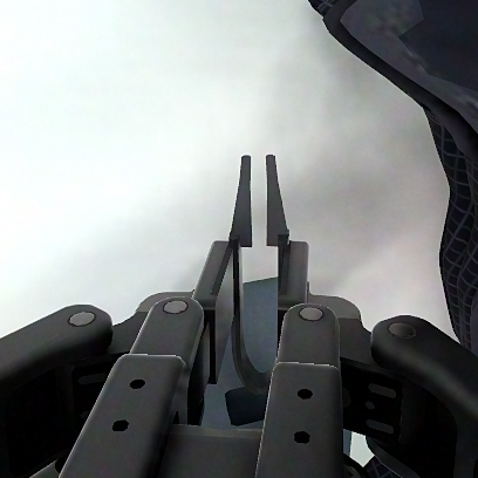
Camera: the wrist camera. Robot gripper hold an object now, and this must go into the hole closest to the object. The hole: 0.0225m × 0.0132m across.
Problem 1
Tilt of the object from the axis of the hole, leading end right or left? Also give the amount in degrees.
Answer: 0 degrees

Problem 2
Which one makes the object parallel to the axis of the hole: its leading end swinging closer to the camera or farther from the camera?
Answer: farther

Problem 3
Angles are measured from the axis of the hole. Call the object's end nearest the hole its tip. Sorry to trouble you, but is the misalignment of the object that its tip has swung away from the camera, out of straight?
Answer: No

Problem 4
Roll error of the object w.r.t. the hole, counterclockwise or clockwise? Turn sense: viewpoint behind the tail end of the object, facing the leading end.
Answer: clockwise

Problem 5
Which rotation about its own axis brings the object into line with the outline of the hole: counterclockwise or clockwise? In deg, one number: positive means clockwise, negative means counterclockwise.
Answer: -20
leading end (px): [261, 387]
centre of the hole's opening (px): [261, 400]
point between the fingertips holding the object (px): [260, 272]
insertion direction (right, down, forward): [-0.01, 0.91, 0.42]
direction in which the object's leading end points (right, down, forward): [0.00, 0.96, 0.27]
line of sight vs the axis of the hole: 38 degrees
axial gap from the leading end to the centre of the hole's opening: 6.3 mm
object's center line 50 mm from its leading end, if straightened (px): [260, 260]
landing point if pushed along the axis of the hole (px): [261, 401]
